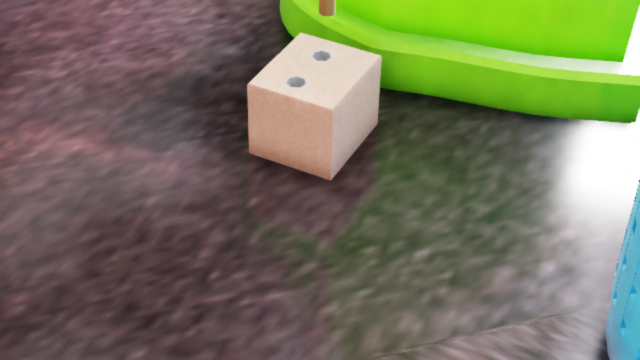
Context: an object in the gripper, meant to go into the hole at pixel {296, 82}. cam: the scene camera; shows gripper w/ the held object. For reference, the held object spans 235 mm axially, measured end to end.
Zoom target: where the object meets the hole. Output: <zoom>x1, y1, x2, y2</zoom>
<zoom>280, 0, 390, 110</zoom>
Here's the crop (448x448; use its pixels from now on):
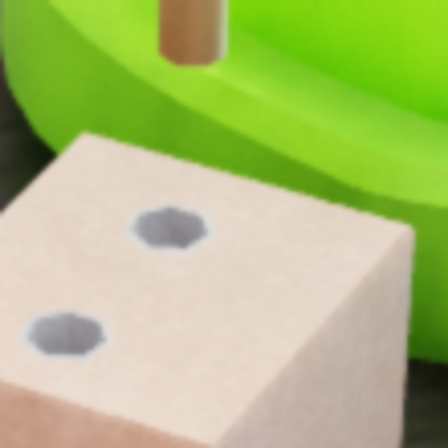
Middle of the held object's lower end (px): (192, 51)
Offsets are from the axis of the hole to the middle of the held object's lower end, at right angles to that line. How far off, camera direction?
2.0 mm too far from the camera.
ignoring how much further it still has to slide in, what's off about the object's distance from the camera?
it's too far
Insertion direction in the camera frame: [-0.02, 0.78, 0.63]
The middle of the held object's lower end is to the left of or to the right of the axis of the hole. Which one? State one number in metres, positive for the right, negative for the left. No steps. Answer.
0.0081
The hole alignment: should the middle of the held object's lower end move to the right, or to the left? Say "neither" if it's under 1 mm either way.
Left
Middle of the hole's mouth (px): (66, 335)
